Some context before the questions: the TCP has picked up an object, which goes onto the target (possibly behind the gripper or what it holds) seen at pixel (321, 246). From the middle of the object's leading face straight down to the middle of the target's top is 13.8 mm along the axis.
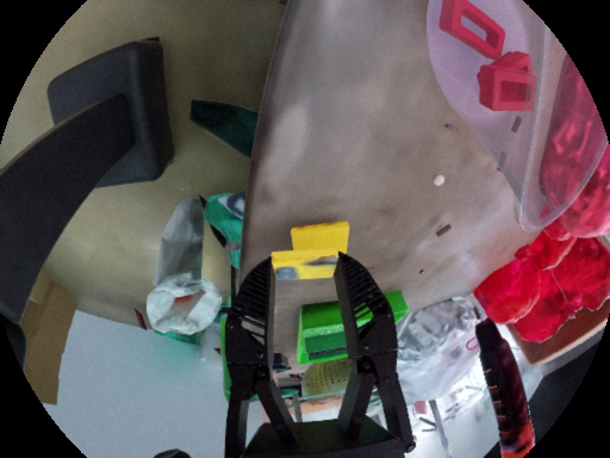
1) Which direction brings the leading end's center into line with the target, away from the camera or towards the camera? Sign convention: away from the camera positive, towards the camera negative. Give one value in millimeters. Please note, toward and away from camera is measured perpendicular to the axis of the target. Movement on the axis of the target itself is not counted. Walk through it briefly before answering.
Leading end at [304, 261], target at [321, 246]
Gap along the axis ≈ 13.8 mm
Pushed straight on, it lands at [301, 245]
Its miss has a component of 4.9 px towards the camera
Scale that way ≈ 0.9 px/mm
Offset = 4.9 / 0.9 = 5.4 mm
=> 5.4
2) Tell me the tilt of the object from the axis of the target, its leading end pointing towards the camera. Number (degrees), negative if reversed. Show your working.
If it were straight, the object would be seen about 54° from end-on
It's seen about 64° from end-on
Its tail end leans 64 - 54 = 10° away from the camera, so its leading end points towards the camera
=> 10
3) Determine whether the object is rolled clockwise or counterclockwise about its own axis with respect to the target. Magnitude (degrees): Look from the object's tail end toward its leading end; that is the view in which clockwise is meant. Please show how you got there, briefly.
Across its leading end, its midline runs from [274, 262] to [334, 259]
Matched to the target, that would run from [274, 263] to [334, 258]
So it's rolled about 2° clockwise
=> Clockwise, 2°
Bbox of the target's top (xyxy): [291, 226, 350, 263]
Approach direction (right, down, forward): [-0.14, -0.70, 0.70]
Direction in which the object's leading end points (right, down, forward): [-0.06, -0.82, 0.57]
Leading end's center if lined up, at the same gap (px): [325, 261]
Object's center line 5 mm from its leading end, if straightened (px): [305, 267]
